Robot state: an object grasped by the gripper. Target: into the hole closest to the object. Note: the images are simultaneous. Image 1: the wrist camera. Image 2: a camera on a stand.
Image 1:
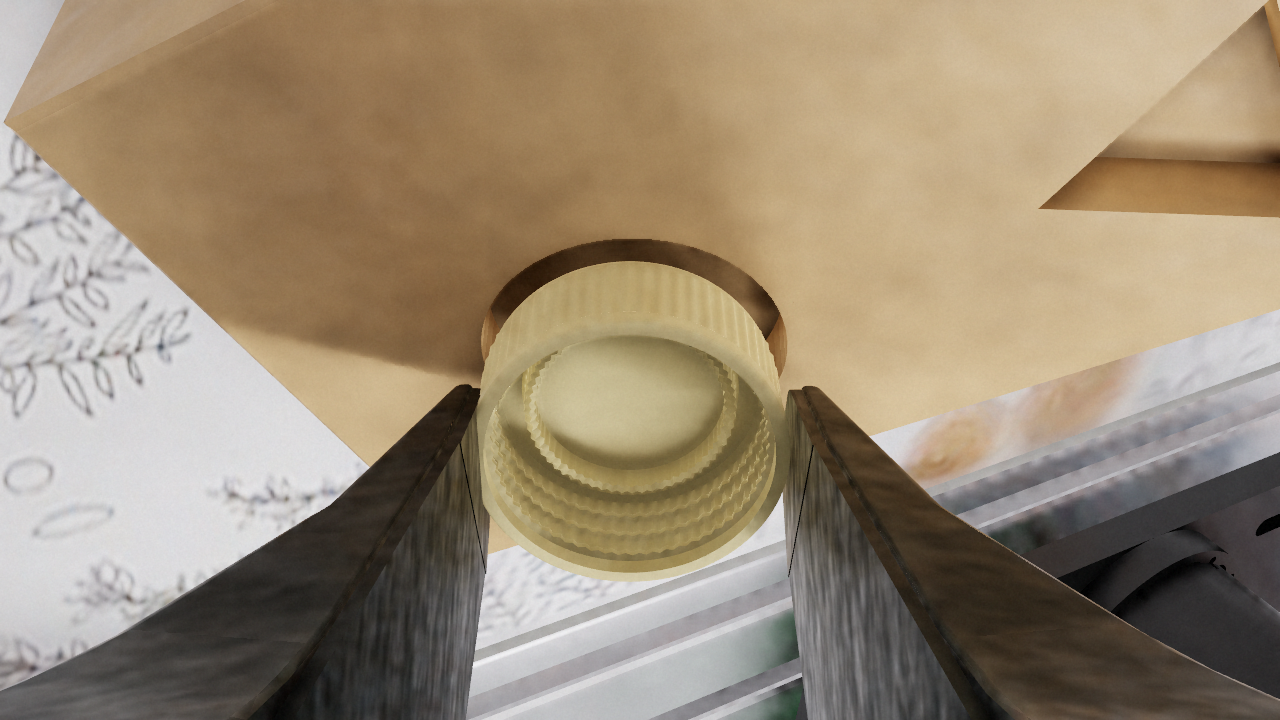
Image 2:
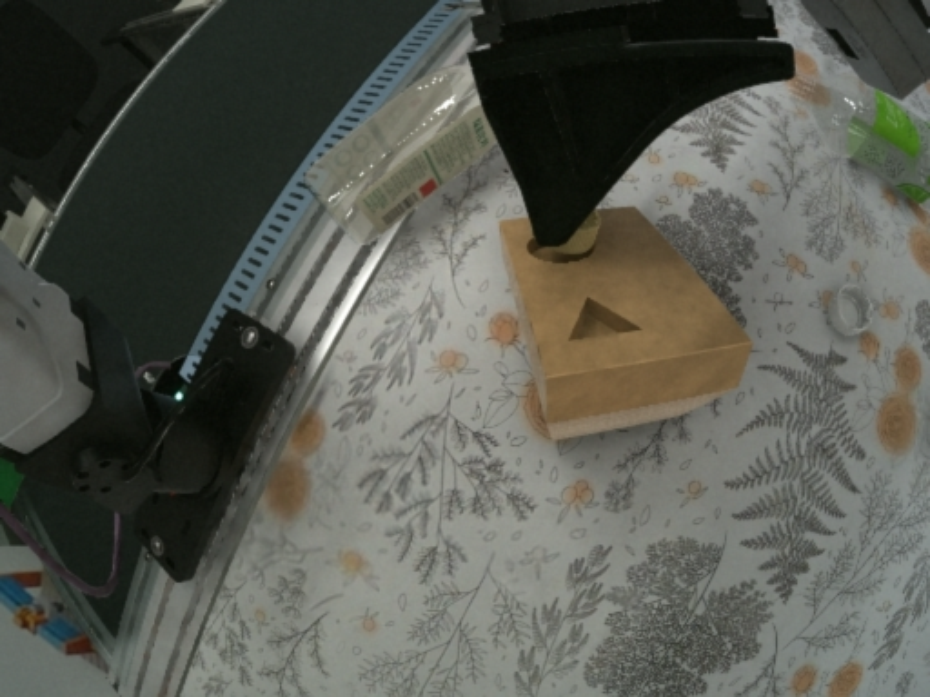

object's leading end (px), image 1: (630, 382)
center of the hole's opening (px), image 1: (634, 351)
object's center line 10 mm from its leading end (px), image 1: (629, 438)
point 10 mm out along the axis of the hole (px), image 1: (632, 424)
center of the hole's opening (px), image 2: (560, 245)
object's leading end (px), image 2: (561, 236)
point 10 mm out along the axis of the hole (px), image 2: (560, 226)
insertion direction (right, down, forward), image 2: [0.14, 0.75, 0.64]
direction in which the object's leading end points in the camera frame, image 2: [-0.10, 0.67, 0.73]
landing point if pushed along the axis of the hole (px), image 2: (561, 245)
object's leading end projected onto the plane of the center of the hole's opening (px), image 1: (631, 350)

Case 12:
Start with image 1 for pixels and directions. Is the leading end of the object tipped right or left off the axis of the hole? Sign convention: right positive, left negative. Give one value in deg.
-1

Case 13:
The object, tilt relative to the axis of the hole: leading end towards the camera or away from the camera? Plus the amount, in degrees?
away, 15°

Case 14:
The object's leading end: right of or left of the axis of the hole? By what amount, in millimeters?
left, 0.3 mm

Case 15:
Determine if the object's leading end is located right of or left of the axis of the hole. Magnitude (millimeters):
left, 0.3 mm

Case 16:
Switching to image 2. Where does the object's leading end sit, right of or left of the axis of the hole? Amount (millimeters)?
right, 0.3 mm

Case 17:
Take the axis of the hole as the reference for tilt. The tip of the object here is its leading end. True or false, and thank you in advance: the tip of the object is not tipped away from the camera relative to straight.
False
